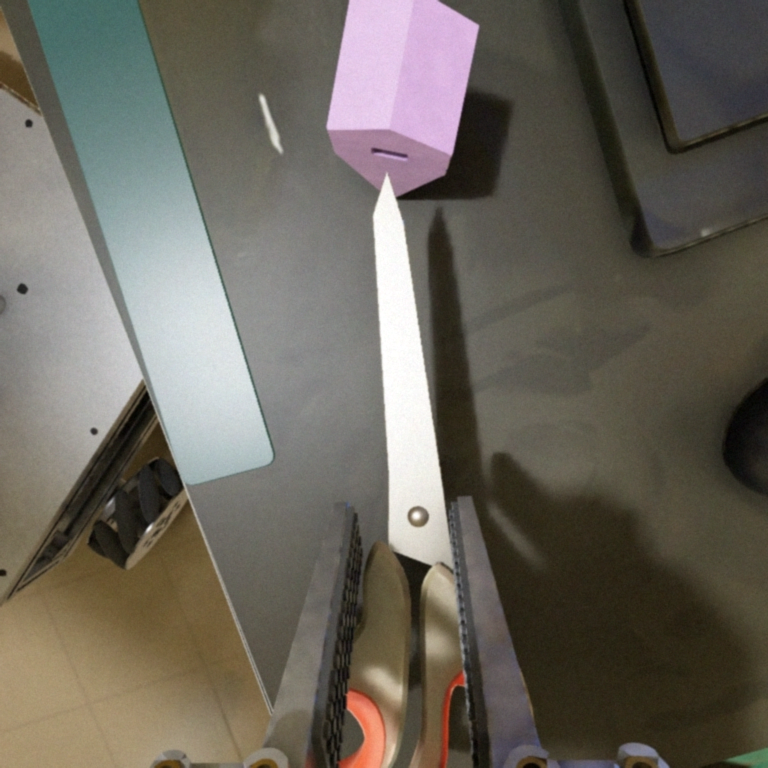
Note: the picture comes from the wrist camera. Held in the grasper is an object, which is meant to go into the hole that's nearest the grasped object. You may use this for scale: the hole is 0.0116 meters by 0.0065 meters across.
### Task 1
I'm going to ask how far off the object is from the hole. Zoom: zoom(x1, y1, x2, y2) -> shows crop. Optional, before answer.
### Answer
zoom(290, 100, 440, 250)
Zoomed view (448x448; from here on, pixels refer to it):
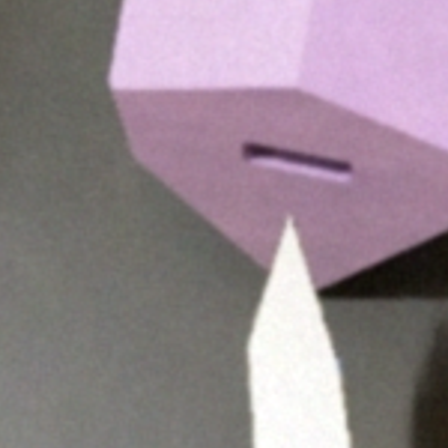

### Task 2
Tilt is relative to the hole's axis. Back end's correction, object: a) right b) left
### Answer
b

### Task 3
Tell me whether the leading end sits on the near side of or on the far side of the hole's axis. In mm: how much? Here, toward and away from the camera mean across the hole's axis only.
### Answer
near side, 2.5 mm

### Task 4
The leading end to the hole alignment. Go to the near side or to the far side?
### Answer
far side
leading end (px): (290, 213)
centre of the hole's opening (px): (297, 162)
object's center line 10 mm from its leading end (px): (292, 313)
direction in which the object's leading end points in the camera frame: [-0.03, -0.99, -0.11]
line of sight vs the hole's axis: 73°
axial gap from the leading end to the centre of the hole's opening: 5.9 mm
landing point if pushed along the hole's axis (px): (301, 155)
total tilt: 13°
